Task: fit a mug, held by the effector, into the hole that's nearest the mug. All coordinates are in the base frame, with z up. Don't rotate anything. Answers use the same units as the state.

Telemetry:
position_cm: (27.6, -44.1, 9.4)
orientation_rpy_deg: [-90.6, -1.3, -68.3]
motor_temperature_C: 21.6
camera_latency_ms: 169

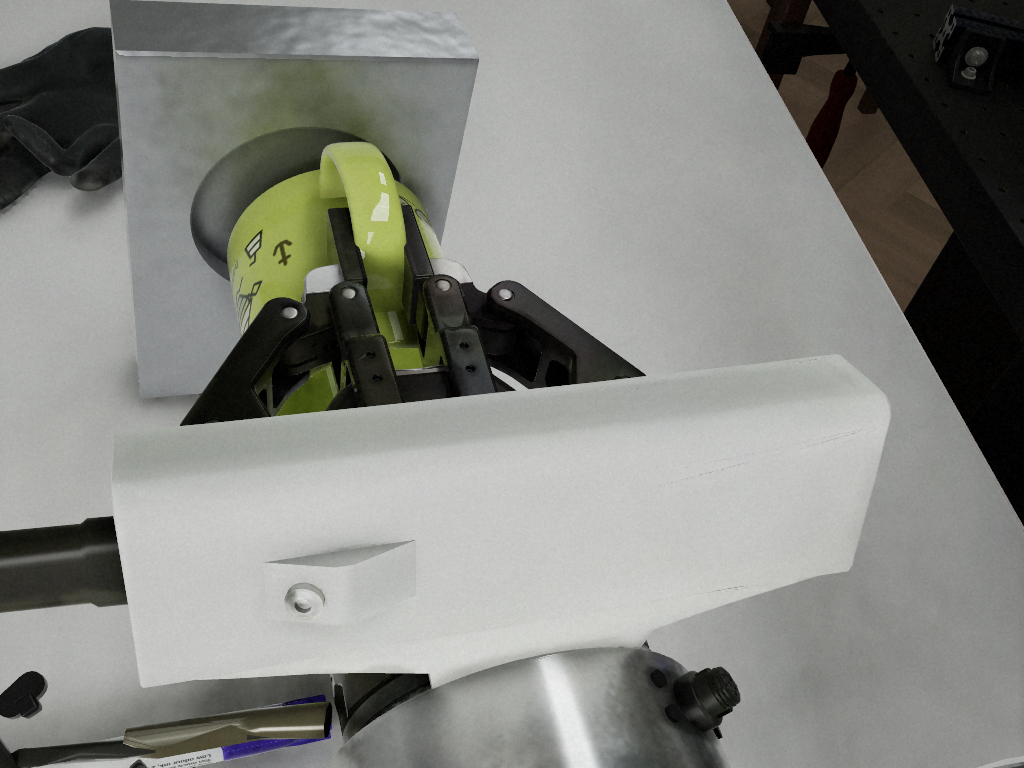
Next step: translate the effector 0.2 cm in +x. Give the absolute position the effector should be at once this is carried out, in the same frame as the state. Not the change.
(27.8, -44.1, 9.4)
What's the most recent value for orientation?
[-90.6, -1.3, -68.3]
